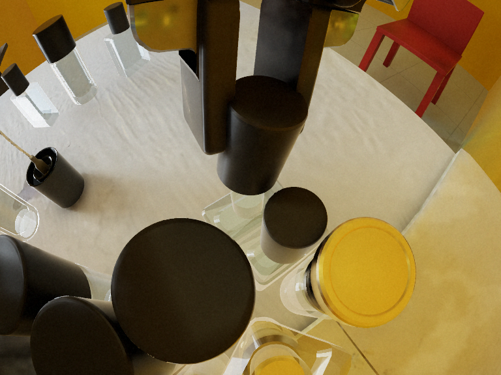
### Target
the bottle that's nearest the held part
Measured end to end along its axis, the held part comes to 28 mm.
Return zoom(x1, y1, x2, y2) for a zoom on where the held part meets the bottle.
zoom(170, 110, 350, 290)
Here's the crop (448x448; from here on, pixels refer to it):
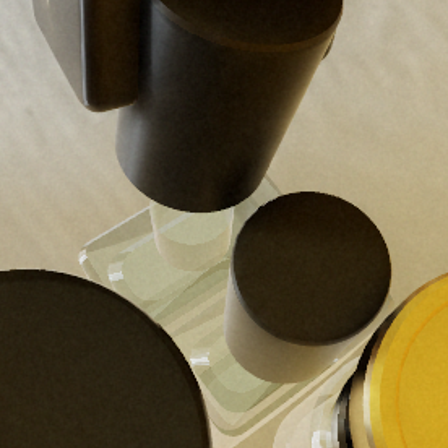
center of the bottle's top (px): (191, 205)
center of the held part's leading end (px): (192, 144)
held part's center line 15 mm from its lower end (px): (217, 62)
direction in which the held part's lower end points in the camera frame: [-0.18, 0.51, 0.84]
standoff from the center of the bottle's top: 17 mm
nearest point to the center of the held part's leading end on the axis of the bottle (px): (189, 145)
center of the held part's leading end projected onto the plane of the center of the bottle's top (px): (194, 205)
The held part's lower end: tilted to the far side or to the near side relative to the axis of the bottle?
near side
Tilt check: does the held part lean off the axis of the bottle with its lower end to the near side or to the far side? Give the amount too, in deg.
4.0 deg to the near side
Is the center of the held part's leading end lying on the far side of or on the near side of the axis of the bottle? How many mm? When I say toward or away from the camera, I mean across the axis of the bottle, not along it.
0 mm
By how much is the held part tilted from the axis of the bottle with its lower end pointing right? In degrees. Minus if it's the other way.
-10.6
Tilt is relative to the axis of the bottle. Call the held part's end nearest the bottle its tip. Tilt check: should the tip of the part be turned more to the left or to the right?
right
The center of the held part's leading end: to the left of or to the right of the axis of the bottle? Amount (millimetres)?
0 mm
